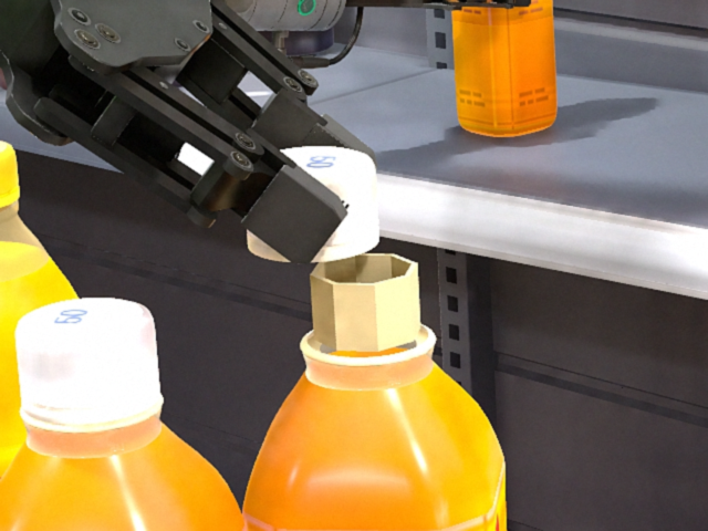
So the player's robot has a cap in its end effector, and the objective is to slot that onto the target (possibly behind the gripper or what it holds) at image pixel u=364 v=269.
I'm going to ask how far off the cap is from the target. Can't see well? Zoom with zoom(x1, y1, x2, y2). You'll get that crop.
zoom(150, 60, 490, 400)
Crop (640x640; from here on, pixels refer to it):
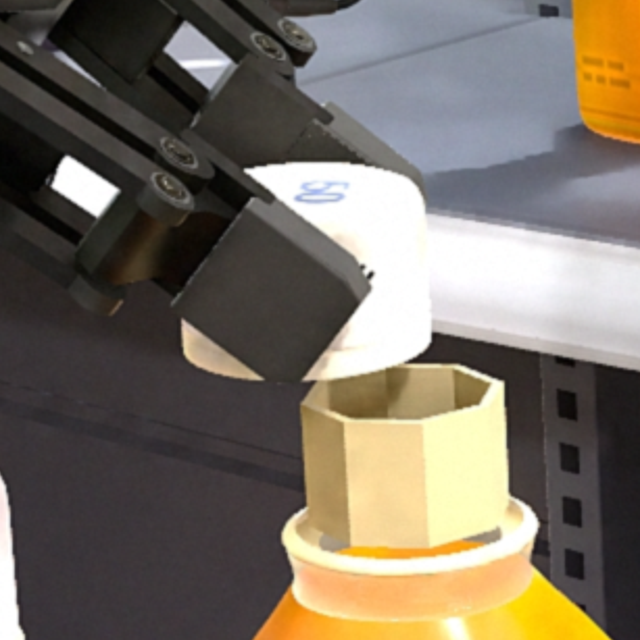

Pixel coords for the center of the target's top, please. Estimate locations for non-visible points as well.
(402, 393)

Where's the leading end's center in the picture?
(307, 344)

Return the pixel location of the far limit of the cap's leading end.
(306, 307)

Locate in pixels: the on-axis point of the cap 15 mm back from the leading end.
(301, 234)

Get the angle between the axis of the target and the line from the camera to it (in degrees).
72

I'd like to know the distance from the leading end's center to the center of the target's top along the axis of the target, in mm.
5.6

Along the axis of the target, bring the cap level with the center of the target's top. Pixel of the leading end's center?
(310, 384)

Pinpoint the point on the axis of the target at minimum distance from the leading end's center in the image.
(400, 352)

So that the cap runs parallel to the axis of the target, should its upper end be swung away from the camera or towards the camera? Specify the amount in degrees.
1° away

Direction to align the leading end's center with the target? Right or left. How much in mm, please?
11.9 mm right

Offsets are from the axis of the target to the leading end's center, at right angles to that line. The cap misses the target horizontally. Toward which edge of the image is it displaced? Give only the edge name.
left

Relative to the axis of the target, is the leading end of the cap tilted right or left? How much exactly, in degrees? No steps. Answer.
0°

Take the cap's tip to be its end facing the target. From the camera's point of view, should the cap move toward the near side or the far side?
Toward the near side.

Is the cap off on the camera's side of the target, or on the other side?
the other side

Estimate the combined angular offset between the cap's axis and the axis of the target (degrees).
1
